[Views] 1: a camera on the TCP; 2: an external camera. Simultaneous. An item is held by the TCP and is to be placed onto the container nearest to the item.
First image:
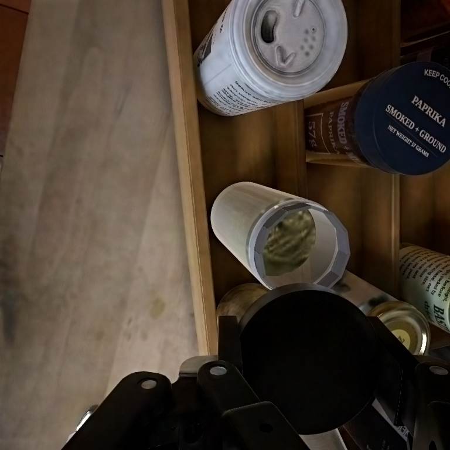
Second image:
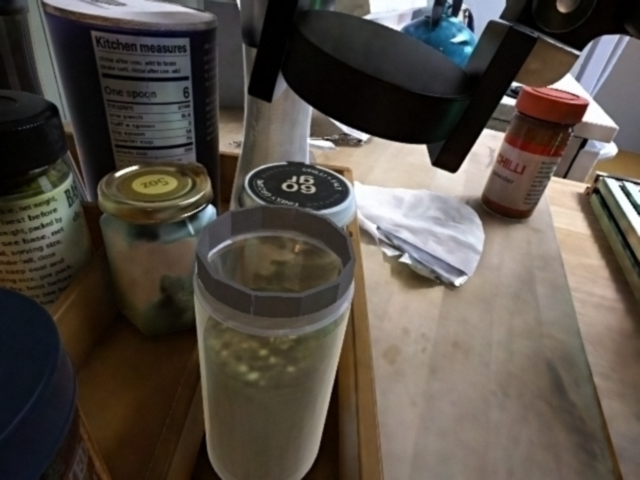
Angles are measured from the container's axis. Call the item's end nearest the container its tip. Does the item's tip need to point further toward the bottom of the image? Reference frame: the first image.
No

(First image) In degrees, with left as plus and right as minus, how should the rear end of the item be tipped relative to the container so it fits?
-11°

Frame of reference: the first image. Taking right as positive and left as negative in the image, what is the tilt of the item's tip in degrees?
11°

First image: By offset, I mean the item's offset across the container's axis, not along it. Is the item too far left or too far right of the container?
left

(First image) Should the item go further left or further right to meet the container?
right

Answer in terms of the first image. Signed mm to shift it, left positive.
-18.0 mm

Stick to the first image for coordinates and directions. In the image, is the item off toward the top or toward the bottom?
Bottom

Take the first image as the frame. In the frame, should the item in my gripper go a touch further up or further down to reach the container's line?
up
